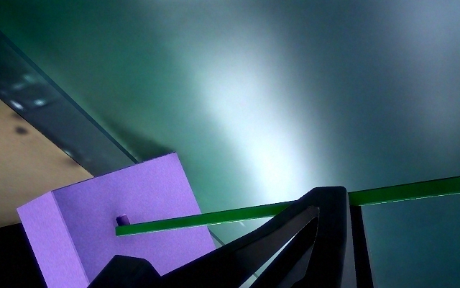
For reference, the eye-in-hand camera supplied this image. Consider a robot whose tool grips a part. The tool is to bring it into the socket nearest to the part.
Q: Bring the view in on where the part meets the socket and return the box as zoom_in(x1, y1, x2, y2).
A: zoom_in(70, 180, 170, 280)
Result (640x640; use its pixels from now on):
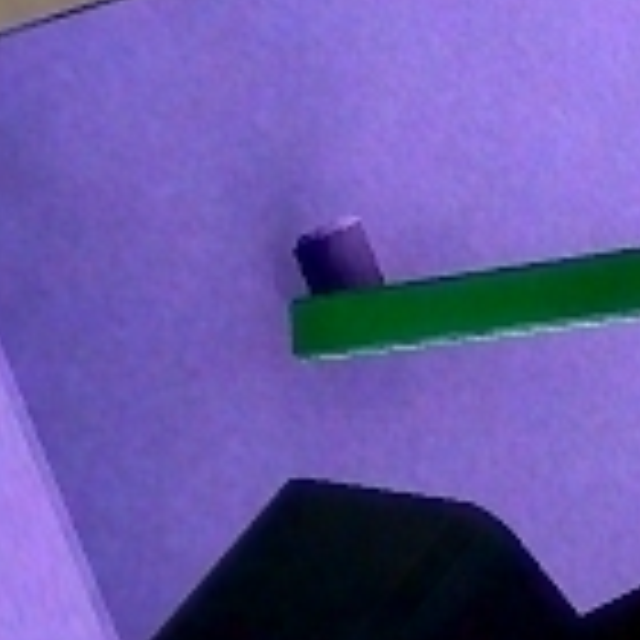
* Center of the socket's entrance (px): (343, 276)
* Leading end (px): (308, 328)
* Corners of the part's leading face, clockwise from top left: (288, 298), (326, 296), (328, 358), (290, 361)
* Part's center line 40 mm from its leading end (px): (617, 285)
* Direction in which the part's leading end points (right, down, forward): [-0.81, 0.21, 0.54]
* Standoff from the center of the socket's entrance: 3.0 mm
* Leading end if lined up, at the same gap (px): (363, 268)
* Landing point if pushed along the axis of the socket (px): (288, 336)
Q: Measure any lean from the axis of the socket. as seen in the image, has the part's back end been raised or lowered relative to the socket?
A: it's been lowered.
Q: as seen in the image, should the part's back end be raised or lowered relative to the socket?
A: it should be raised.
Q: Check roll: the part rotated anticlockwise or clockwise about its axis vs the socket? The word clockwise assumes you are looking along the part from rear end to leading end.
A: Clockwise
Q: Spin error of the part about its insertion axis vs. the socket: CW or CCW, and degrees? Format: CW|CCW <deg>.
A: CW 19
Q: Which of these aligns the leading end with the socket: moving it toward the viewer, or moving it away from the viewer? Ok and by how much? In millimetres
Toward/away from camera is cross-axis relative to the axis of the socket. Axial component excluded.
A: Away, 8.5 mm
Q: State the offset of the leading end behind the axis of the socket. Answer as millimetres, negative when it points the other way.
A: -8.5
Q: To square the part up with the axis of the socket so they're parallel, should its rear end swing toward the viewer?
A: No
